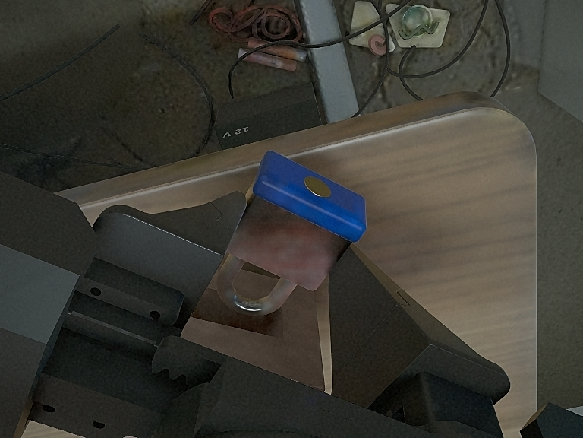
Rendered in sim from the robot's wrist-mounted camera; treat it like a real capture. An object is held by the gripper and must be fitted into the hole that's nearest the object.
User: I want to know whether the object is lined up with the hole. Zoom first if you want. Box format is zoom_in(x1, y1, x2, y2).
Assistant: zoom_in(30, 100, 360, 430)
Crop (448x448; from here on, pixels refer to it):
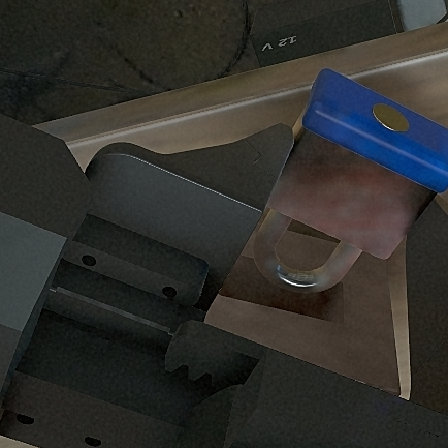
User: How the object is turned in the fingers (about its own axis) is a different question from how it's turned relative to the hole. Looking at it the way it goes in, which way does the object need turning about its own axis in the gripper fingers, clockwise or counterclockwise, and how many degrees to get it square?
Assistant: 2° counterclockwise
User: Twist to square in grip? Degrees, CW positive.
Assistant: -2°
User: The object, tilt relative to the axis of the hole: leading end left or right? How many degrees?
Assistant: left, 9°
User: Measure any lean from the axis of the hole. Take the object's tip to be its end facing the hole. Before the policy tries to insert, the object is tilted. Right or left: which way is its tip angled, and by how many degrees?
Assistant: Left, 9 degrees
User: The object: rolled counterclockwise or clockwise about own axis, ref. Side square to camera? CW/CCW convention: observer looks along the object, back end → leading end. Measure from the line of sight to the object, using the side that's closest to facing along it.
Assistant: counterclockwise
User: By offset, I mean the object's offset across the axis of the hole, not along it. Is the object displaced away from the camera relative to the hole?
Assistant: No
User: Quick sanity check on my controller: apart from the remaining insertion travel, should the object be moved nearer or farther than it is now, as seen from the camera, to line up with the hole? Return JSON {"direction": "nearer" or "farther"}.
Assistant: {"direction": "farther"}
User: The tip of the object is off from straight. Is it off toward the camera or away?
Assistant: away
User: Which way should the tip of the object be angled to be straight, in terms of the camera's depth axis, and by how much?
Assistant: Toward the camera, 5°
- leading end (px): [281, 284]
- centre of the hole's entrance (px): [282, 287]
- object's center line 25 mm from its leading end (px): [315, 232]
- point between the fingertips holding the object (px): [359, 170]
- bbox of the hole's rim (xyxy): [214, 250, 344, 324]
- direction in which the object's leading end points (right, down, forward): [-0.46, 0.71, 0.54]
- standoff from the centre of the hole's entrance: 0.005 m
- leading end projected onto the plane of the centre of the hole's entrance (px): [277, 295]
